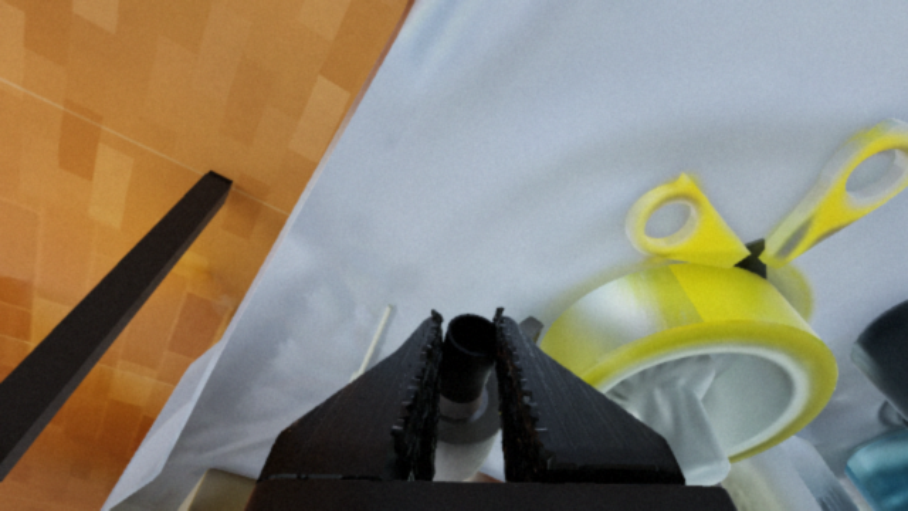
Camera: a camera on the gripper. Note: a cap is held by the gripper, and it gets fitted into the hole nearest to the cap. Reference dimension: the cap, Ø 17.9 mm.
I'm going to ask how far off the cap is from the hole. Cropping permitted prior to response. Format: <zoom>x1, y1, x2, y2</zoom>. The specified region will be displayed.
<zoom>380, 280, 530, 430</zoom>
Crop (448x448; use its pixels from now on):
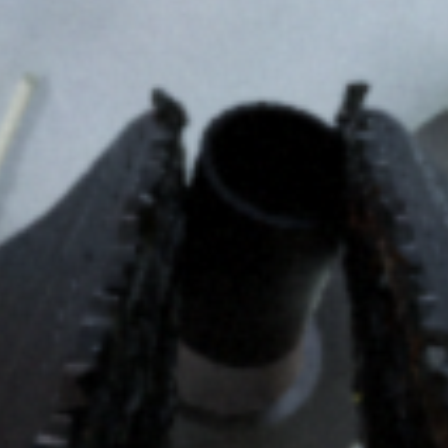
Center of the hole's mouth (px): [222, 336]
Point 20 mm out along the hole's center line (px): [257, 228]
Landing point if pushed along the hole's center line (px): [226, 325]
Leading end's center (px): [231, 307]
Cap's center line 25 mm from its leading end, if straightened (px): [277, 165]
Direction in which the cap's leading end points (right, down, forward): [-0.21, 0.79, 0.57]

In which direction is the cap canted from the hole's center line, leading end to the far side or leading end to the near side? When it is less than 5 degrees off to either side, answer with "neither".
neither

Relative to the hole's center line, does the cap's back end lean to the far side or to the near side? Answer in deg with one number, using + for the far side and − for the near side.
2
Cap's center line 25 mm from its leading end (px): [281, 162]

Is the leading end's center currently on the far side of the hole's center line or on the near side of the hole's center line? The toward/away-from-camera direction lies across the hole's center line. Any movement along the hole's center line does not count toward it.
Far side

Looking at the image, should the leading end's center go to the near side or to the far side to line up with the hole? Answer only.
Near side
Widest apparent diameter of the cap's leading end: 154 px
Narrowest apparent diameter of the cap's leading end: 122 px
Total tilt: 2 degrees
